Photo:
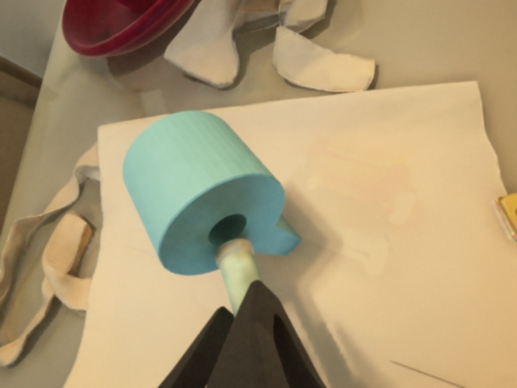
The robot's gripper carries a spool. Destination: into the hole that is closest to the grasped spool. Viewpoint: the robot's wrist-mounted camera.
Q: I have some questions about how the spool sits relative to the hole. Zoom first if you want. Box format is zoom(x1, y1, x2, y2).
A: zoom(190, 200, 300, 310)
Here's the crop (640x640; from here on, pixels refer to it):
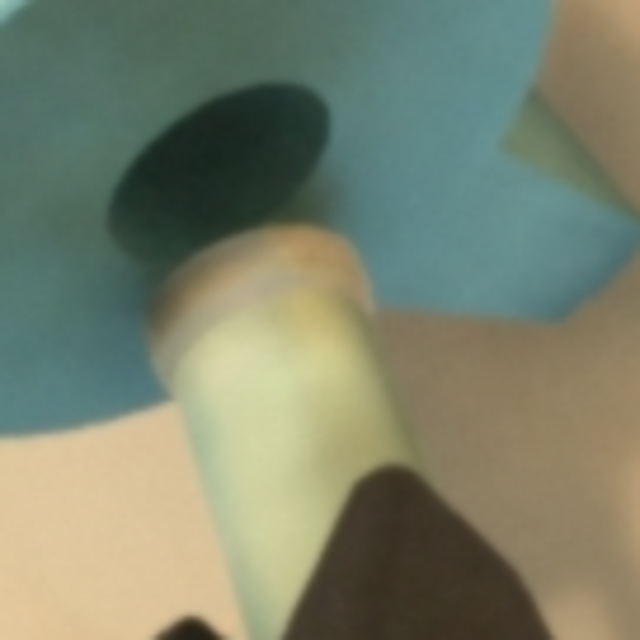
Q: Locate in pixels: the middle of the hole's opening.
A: (221, 174)
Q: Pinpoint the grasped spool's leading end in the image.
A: (249, 288)
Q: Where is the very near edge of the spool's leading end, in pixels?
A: (214, 235)
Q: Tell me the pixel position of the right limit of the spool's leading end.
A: (353, 242)
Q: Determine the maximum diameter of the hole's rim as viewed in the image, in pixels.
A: 254 px
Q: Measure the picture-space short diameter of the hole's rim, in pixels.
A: 132 px
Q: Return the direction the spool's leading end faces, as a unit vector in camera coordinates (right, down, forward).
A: [-0.33, -0.70, 0.63]
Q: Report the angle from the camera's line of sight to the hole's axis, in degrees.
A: 58°
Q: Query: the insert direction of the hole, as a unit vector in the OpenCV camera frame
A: [-0.52, -0.65, 0.55]
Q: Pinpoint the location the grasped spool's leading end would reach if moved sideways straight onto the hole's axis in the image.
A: (238, 199)
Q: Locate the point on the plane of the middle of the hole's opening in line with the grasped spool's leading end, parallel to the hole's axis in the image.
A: (233, 264)
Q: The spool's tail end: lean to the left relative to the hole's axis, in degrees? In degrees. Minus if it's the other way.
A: 12
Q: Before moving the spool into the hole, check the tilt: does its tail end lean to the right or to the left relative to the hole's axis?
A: Left
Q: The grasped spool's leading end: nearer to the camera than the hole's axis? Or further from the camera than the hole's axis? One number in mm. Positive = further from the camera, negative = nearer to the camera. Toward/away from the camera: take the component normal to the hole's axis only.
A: 12.5
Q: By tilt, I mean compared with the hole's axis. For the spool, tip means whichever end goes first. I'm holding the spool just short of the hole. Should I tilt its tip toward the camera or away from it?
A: Toward the camera.
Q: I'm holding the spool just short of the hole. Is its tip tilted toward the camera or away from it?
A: Away from the camera.
